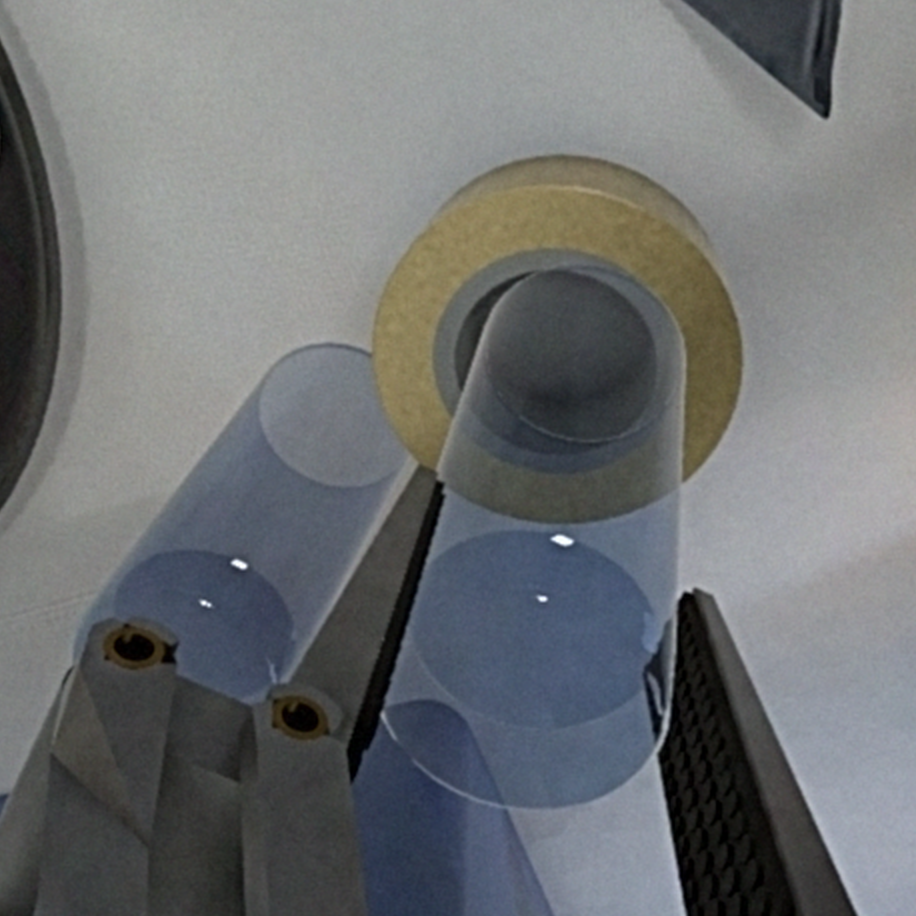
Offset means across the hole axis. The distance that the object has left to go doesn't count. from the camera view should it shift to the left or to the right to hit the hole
to the left
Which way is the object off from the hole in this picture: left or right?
right
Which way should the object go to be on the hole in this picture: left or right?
left
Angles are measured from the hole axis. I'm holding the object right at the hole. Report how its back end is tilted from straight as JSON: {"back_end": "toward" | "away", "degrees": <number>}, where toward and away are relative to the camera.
{"back_end": "away", "degrees": 4}
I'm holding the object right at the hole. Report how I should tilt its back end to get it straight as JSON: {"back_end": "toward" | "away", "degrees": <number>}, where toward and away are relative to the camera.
{"back_end": "toward", "degrees": 4}
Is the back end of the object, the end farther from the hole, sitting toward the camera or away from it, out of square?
Away from it
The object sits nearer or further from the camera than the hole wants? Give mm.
Nearer, 7 mm.
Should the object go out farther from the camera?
Yes
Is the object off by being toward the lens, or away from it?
Toward the lens, 7 mm.
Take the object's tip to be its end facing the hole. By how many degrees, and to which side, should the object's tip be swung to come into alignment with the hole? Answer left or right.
2 degrees, left
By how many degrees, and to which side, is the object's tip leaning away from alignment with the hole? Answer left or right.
2 degrees, right
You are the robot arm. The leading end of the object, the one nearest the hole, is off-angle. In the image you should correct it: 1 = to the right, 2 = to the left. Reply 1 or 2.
2
